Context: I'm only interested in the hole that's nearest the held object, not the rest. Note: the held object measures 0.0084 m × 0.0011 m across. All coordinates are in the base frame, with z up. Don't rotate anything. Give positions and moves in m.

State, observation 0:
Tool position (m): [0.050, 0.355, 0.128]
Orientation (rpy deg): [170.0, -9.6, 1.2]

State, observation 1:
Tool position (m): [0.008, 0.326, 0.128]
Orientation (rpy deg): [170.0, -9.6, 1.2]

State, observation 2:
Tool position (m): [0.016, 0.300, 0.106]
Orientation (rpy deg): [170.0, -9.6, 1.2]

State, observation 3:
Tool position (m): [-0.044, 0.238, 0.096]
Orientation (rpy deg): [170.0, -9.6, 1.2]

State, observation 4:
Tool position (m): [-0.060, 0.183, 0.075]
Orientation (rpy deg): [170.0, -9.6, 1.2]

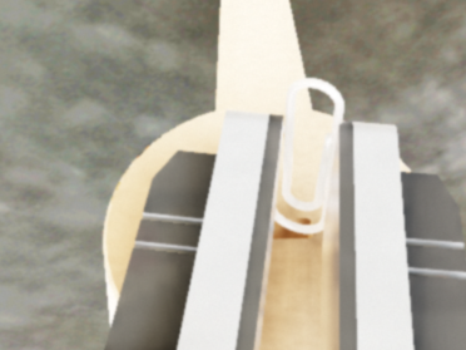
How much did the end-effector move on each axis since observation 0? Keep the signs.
[-0.110, -0.172, -0.053]
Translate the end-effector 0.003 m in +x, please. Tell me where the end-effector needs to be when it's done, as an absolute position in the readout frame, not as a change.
[-0.057, 0.183, 0.075]
